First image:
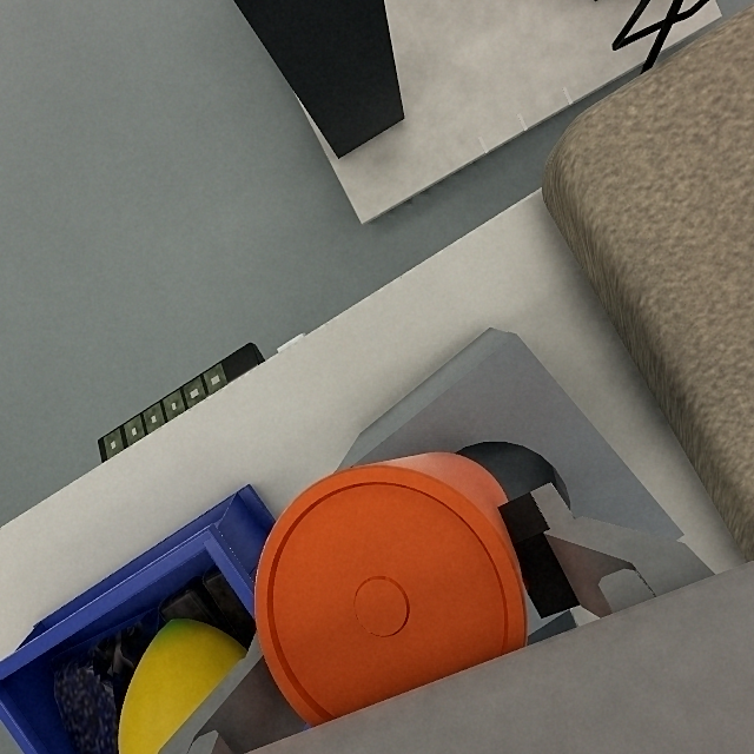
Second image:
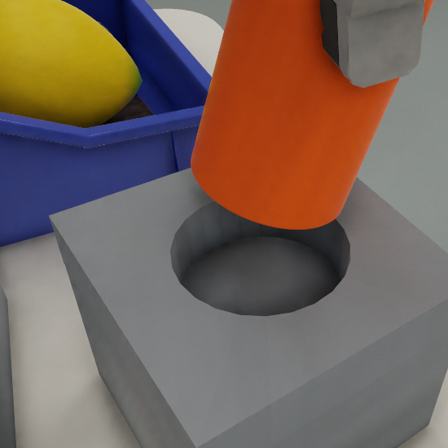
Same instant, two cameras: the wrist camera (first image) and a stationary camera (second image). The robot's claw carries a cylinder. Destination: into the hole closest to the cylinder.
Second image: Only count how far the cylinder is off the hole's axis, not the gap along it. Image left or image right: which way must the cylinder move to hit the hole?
Image left
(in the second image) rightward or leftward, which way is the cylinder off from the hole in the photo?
rightward
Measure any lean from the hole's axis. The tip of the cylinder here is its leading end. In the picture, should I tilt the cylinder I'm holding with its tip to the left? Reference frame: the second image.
No
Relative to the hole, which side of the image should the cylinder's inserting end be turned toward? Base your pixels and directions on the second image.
Right
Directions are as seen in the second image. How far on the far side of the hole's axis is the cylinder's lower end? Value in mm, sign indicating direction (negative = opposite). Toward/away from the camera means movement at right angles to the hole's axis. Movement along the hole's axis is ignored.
19.6
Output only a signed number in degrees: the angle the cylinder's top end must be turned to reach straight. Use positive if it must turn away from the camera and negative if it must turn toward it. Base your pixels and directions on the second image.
-5
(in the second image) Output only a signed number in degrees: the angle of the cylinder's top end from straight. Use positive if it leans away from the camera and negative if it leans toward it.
5
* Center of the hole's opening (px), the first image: (495, 511)
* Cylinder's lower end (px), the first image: (441, 521)
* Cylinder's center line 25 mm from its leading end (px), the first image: (431, 536)
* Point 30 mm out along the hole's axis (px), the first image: (507, 553)
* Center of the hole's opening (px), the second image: (262, 247)
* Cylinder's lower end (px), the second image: (269, 180)
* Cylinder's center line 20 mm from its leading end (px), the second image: (288, 125)
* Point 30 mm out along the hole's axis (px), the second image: (261, 165)
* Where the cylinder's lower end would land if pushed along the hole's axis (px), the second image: (269, 205)
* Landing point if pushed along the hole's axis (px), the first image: (441, 510)
